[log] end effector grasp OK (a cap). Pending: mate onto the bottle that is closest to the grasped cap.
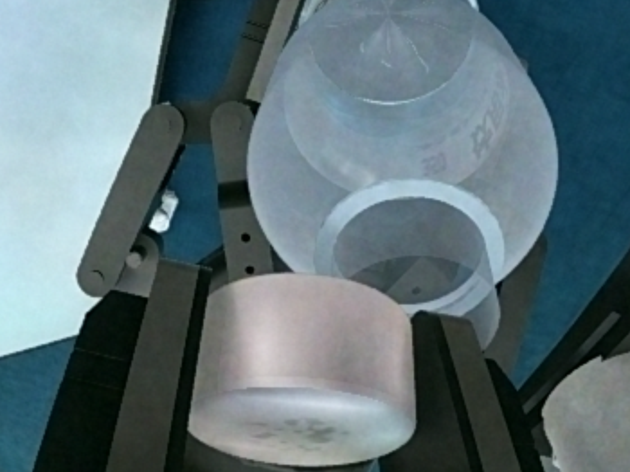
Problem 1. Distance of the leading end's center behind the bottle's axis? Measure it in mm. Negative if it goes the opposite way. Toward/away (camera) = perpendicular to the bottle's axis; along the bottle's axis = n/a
-1
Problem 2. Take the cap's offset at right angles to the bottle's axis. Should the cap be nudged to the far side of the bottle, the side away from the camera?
Yes
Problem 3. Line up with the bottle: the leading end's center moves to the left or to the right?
Right
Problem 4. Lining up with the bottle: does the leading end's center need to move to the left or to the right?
Right
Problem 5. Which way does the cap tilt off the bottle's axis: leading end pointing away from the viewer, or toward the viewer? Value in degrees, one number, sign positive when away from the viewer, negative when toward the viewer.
-15
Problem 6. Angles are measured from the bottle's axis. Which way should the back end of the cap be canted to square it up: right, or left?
It should be canted left.
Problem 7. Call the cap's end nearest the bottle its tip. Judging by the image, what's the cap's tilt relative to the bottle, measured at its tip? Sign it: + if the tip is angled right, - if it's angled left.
-2°
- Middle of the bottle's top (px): [409, 262]
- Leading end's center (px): [302, 333]
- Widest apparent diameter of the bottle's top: 192 px
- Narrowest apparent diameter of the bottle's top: 148 px
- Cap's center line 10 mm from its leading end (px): [299, 399]
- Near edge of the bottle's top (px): [417, 179]
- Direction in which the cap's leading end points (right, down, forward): [0.04, -0.77, 0.64]
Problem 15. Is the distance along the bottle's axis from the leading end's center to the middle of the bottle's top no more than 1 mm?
No
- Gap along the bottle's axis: 17 mm
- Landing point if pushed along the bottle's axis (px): [312, 255]
